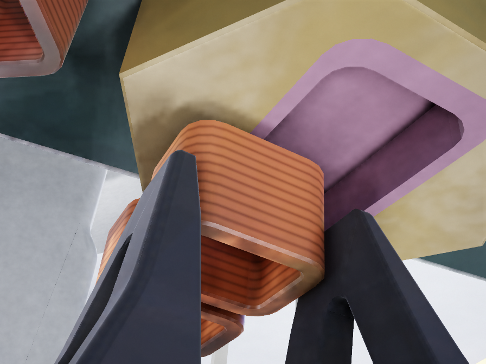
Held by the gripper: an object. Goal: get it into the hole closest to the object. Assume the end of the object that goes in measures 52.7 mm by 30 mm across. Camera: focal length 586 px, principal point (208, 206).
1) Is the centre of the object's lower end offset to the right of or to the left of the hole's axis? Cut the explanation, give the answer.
Left

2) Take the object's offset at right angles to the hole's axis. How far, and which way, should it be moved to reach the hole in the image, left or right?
24 mm right
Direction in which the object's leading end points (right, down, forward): [0.11, -0.80, 0.59]

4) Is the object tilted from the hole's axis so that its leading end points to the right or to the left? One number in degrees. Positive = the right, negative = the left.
-1
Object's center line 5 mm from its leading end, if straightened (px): (202, 228)
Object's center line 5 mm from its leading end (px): (202, 228)
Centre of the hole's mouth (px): (322, 172)
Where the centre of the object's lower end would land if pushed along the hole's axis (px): (209, 181)

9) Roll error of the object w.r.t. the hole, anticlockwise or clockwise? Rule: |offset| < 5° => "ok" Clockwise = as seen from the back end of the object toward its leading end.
ok
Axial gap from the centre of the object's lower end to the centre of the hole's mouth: 8 mm

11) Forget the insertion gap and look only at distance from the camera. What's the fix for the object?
Move it toward the camera.
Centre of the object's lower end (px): (205, 209)
